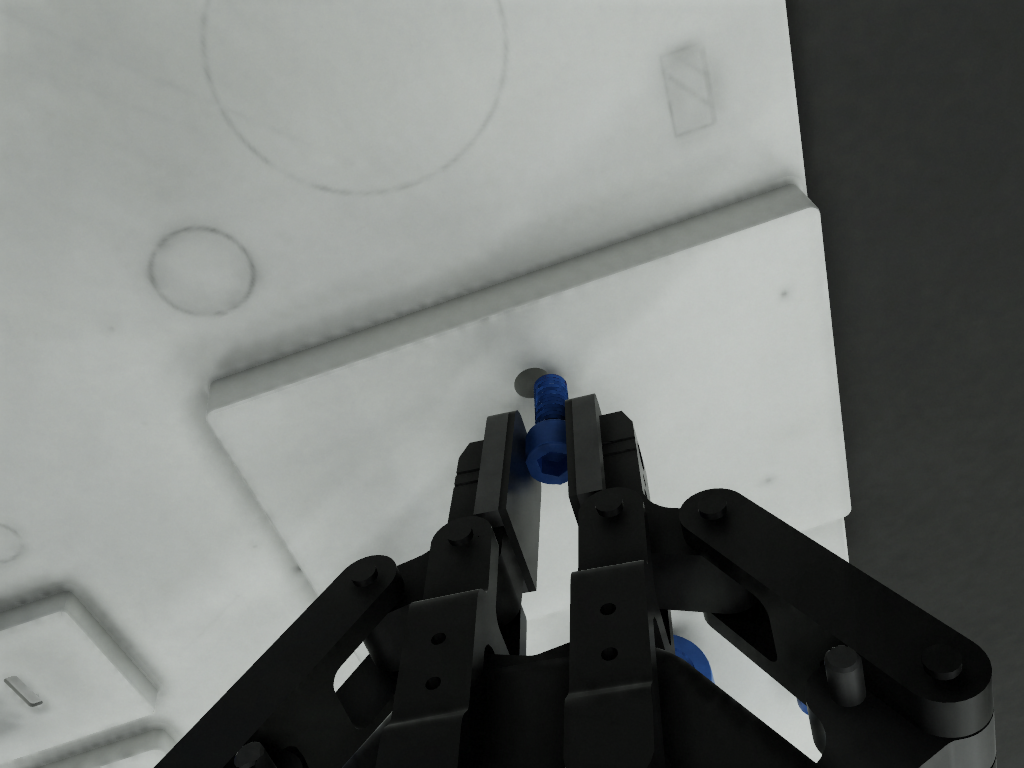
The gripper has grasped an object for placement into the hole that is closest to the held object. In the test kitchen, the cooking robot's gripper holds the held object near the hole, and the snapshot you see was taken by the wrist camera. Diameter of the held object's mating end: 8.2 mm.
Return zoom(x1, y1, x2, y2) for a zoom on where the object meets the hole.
zoom(460, 330, 620, 490)
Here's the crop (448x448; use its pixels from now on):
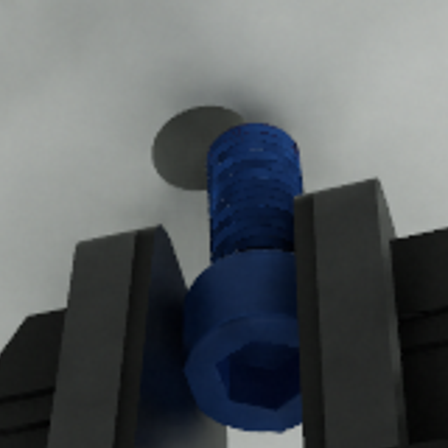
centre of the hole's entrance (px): (203, 149)
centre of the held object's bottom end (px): (252, 156)
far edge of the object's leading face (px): (264, 192)
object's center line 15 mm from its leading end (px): (259, 267)
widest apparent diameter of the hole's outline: 102 px
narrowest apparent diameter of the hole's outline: 81 px
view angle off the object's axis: 38°
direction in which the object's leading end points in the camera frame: [-0.01, -0.61, 0.80]
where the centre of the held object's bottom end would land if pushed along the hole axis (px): (248, 142)
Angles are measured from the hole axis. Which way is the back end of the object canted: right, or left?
It's canted left.
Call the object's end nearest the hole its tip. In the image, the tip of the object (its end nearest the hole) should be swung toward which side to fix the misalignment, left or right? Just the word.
left
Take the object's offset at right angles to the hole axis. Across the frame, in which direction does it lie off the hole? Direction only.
right
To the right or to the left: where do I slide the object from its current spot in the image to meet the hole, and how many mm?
To the left, 3.9 mm
